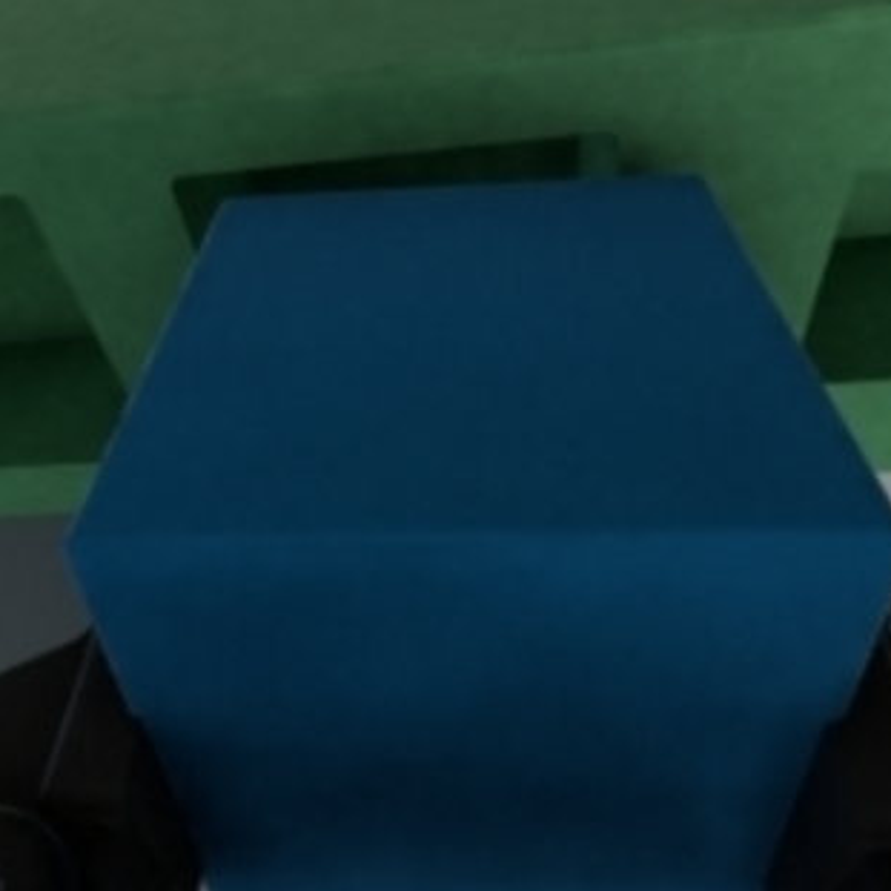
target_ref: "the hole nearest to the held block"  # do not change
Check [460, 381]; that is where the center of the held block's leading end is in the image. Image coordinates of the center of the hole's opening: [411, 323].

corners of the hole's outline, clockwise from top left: [166, 177], [621, 129], [597, 434], [270, 452]
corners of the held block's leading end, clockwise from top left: [219, 193], [705, 167], [650, 529], [287, 532]
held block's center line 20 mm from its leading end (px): [463, 500]
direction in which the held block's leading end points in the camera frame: [0.07, -0.60, 0.80]
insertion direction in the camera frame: [0.05, -0.75, 0.66]
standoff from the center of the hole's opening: 1.25 cm
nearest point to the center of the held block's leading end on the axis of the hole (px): [410, 395]
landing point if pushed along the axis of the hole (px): [457, 308]
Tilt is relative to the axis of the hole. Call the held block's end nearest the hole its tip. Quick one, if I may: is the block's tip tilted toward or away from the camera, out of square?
Away
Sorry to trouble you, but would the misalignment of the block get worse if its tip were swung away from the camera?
Yes
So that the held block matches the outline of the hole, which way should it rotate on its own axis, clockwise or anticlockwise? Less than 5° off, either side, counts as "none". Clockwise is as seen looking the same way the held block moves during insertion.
none
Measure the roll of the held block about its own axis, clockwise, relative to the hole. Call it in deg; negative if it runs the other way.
3
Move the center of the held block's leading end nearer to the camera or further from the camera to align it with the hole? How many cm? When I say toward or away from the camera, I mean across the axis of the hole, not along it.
0.25 cm further
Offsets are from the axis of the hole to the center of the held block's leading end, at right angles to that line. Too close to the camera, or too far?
Too close.
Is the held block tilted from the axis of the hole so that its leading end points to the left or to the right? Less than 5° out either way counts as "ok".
ok
